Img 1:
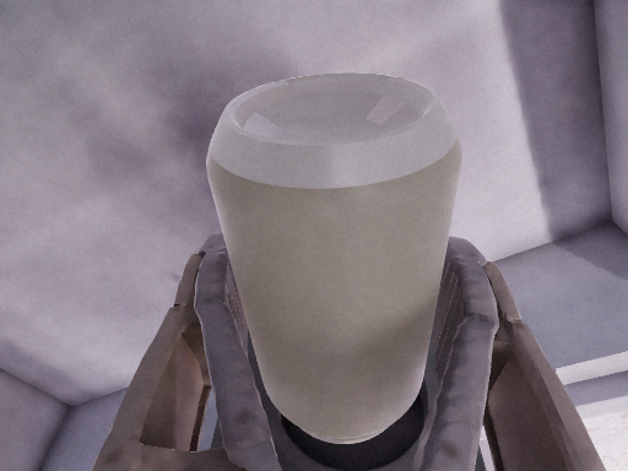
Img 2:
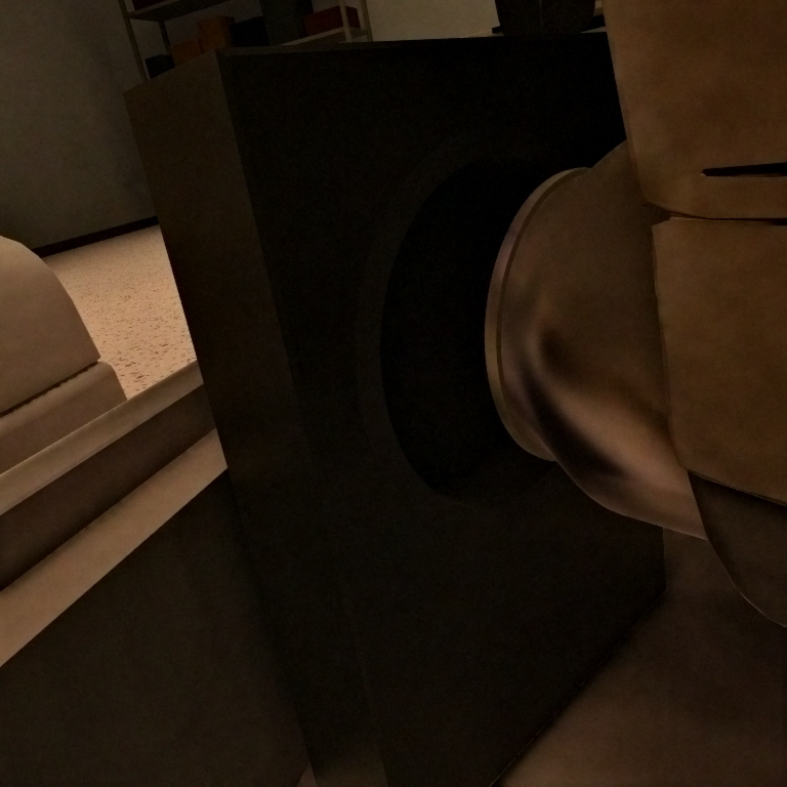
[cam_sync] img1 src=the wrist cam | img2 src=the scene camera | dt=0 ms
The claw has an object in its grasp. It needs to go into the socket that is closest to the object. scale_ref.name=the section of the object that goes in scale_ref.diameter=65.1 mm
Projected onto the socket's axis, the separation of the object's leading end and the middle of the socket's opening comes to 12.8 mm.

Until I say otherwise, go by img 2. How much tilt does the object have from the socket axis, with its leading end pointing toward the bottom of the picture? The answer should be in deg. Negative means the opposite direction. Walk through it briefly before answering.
Leading end at (572, 318)
10 mm back along its center line: (621, 322)
If it were straight, that would be at (621, 321)
The difference has a component of 1.4 px toward the bottom of the picture
At about 5.61 px/mm, that's 1.4 / 5.61 = 0.2 mm
Its back end leans asin(0.2 / 10) = 1° that way, so its leading end points toward the top of the picture
Final answer: -1
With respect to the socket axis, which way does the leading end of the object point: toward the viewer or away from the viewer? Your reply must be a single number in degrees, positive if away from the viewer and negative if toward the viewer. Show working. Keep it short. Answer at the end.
If it were straight, the object would be seen about 58° from end-on
It's seen about 58° from end-on
Its back end leans 58 - 58 = 0°
Final answer: 0
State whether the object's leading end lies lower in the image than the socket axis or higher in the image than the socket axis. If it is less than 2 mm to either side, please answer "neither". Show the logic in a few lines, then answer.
Leading end at (572, 318), socket at (508, 337)
Gap along the axis ≈ 12.8 mm
Pushed straight in, it lands at (518, 315)
Its miss has a component of 22.1 px toward the top of the picture
Scale that way ≈ 4.96 px/mm
Offset = 22.1 / 4.96 = 4.5 mm
Final answer: Higher
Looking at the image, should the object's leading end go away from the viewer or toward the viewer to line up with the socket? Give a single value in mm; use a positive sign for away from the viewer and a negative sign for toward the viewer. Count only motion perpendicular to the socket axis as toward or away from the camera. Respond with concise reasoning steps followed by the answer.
Img 2: leading end at (572, 318), socket at (508, 337)
Img 1: leading end at (342, 380), socket at (350, 388)
Let g be the gap along the axis, d the offset away from img 2's camera, and s the offset downward in img 2
s ≈ -4.5 mm
In img 2 it looks 11.6 mm out along the axis: 0.8 g + 0.61 d + 0.01 s = 11.6
In img 1 it looks -3.7 mm across the axis (right is positive): -0.95 d + 0.31 s = -3.7
Solving: g = 12.7 mm, d = 2.4 mm
Final answer: -2.4
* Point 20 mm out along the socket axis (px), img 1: (350, 364)
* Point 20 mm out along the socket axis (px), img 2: (597, 344)
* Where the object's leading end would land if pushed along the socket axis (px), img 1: (342, 395)
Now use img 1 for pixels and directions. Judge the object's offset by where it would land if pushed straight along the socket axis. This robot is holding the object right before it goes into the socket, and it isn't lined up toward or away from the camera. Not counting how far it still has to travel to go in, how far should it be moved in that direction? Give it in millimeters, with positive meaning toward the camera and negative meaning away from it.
-3.4 mm
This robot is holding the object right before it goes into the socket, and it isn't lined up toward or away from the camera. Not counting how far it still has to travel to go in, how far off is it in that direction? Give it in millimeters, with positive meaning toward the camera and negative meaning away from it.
+3.4 mm
